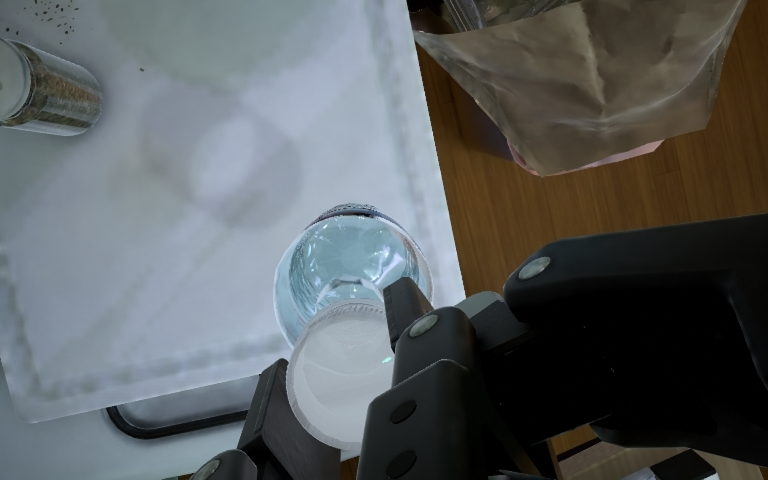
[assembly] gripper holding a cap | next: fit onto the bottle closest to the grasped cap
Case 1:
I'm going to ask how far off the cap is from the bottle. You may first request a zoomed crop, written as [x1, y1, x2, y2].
[180, 140, 520, 480]
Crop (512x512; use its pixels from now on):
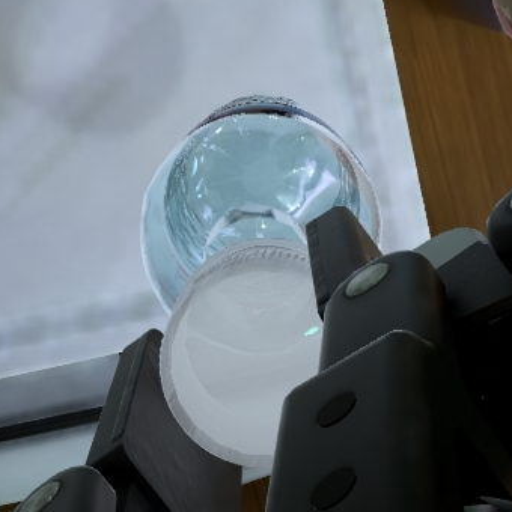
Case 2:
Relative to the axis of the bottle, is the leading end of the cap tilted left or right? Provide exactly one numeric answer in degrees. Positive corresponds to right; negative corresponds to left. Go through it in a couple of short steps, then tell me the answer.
Leading end at (270, 337)
10 mm back along its center line: (265, 357)
If it were straight, that would be at (270, 358)
The difference has a component of 4.6 px left
At about 7.68 px/mm, that's 4.6 / 7.68 = 0.6 mm
Its rear end leans asin(0.6 / 10) = 3° that way, so its leading end points right
So: +3
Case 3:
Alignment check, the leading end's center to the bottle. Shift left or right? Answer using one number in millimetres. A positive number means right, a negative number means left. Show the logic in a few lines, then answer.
Leading end at (270, 337), bottle at (257, 272)
Gap along the axis ≈ 71.9 mm
Pushed straight on, it lands at (270, 241)
Its miss has a component of 13.5 px right
Scale that way ≈ 4.73 px/mm
Offset = 13.5 / 4.73 = 2.9 mm
So: -2.9
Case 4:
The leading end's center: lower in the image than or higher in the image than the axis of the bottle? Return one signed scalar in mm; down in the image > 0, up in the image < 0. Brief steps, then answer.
Leading end at (270, 337), bottle at (257, 272)
Gap along the axis ≈ 71.9 mm
Pushed straight on, it lands at (270, 241)
Its miss has a component of 31.1 px up in the image
Scale that way ≈ 4.65 px/mm
Offset = 31.1 / 4.65 = 6.7 mm
So: -6.7
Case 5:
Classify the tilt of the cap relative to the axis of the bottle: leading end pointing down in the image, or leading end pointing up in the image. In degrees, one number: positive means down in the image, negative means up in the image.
+1
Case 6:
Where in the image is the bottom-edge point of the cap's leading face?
(270, 436)
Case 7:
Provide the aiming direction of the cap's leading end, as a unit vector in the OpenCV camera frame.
[0.02, -0.08, 1.00]
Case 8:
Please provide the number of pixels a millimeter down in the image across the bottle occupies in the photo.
4.6
